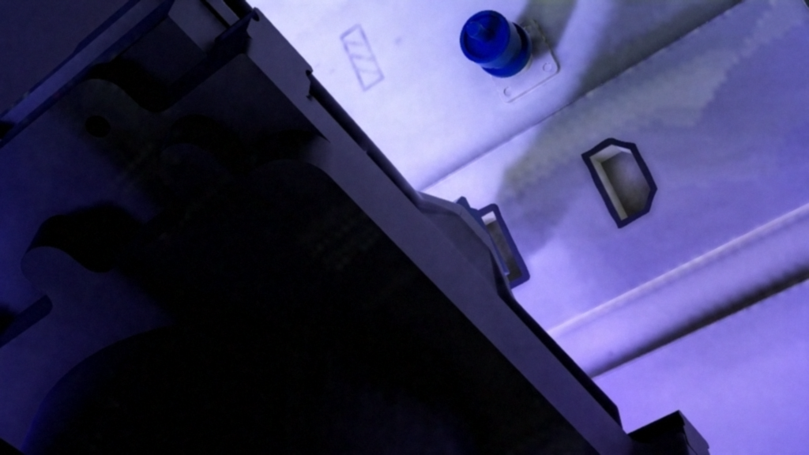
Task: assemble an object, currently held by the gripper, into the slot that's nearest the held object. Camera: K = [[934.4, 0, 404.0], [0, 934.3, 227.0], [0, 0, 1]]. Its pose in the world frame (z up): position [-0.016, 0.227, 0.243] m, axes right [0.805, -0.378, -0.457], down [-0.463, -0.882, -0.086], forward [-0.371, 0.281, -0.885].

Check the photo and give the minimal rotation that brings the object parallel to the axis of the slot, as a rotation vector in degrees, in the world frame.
[0, -1, 0]

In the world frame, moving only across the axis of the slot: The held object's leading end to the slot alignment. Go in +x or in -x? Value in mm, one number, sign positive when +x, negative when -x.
-1.3

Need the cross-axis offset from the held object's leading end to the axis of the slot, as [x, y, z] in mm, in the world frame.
[-1.3, 1.1, 0.0]

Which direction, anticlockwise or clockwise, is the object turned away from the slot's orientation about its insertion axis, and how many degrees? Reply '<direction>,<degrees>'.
anticlockwise,2.8

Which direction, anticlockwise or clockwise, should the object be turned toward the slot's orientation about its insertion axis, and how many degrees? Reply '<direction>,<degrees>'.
clockwise,2.8

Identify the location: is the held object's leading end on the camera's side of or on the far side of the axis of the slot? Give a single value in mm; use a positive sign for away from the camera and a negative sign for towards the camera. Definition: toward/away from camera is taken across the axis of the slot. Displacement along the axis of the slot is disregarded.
-1.7

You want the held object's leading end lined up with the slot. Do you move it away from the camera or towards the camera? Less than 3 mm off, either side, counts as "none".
none

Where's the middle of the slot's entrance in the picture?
(495, 248)

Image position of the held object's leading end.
(482, 247)

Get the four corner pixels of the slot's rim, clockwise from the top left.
(468, 222), (492, 209), (523, 275), (498, 288)

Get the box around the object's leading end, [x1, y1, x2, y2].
[455, 208, 510, 286]

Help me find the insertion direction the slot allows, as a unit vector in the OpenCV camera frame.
[0.46, 0.09, 0.89]

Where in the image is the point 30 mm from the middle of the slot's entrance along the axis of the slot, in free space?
(448, 240)

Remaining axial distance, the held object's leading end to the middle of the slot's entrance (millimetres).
13.0 mm

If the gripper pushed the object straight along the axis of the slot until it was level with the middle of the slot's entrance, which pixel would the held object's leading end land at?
(501, 250)

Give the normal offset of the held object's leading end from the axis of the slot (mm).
1.7
